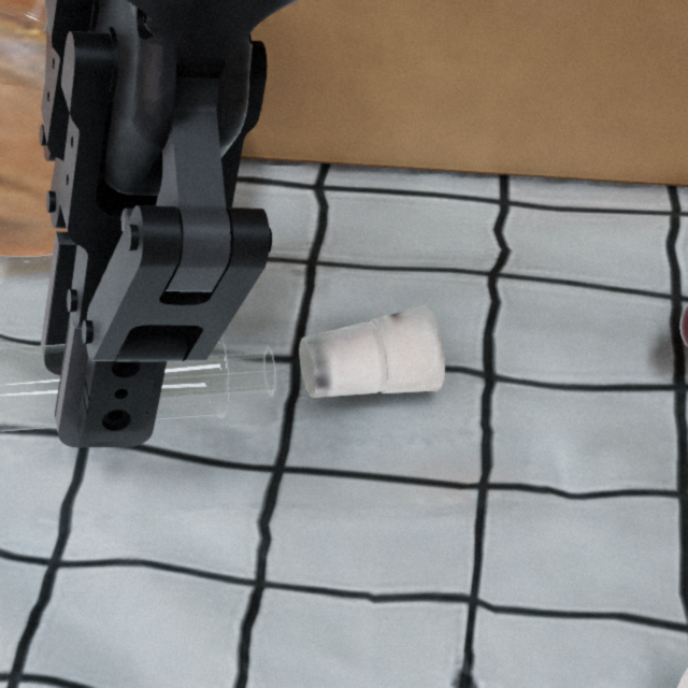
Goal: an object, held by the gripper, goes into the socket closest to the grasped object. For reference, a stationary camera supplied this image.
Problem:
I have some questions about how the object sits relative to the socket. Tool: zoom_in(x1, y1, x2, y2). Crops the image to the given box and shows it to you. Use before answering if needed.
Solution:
zoom_in(200, 250, 390, 440)
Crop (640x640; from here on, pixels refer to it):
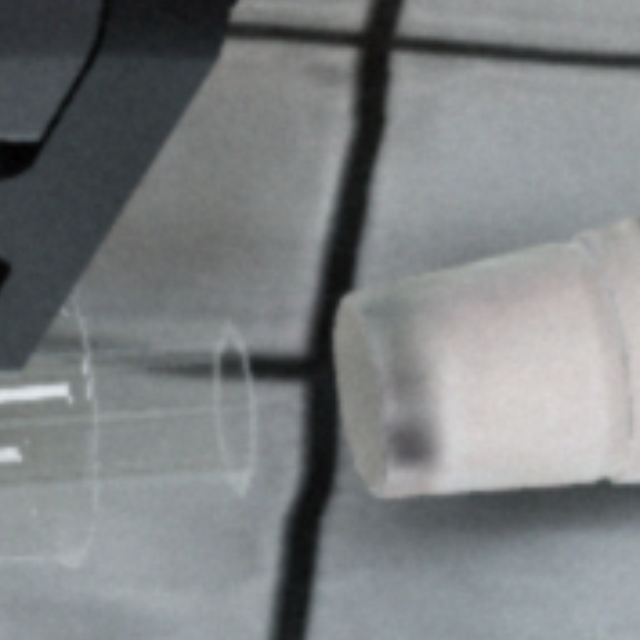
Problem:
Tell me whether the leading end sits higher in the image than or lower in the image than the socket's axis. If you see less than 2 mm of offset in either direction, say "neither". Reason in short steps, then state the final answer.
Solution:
Leading end at (234, 407), socket at (359, 396)
Gap along the axis ≈ 10.0 mm
Pushed straight in, it lands at (370, 386)
Its miss has a component of 8.5 px toward the top of the picture
Scale that way ≈ 13.97 px/mm
Offset = 8.5 / 13.97 = 0.6 mm
Answer: neither
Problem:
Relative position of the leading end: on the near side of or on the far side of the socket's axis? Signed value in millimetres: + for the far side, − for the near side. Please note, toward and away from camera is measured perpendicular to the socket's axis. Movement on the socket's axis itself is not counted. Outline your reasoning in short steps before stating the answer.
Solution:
Leading end at (234, 407), socket at (359, 396)
Gap along the axis ≈ 10.0 mm
Pushed straight in, it lands at (370, 386)
Its miss has a component of 12.8 px to the near side
Scale that way ≈ 3.02 px/mm
Offset = 12.8 / 3.02 = 4.2 mm
Answer: -4.2
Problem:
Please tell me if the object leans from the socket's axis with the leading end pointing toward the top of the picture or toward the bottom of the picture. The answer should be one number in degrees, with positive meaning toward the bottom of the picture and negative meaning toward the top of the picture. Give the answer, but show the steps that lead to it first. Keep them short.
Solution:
Leading end at (234, 407)
10 mm back along its center line: (97, 417)
If it were straight, that would be at (98, 429)
The difference has a component of 11.9 px toward the top of the picture
At about 14.17 px/mm, that's 11.9 / 14.17 = 0.8 mm
Its rear end leans asin(0.8 / 10) = 5° that way, so its leading end points toward the bottom of the picture
Answer: 5
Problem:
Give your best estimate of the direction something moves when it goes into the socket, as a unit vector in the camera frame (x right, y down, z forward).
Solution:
[0.96, -0.15, 0.24]
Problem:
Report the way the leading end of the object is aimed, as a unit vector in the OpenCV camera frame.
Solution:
[0.96, -0.07, 0.26]
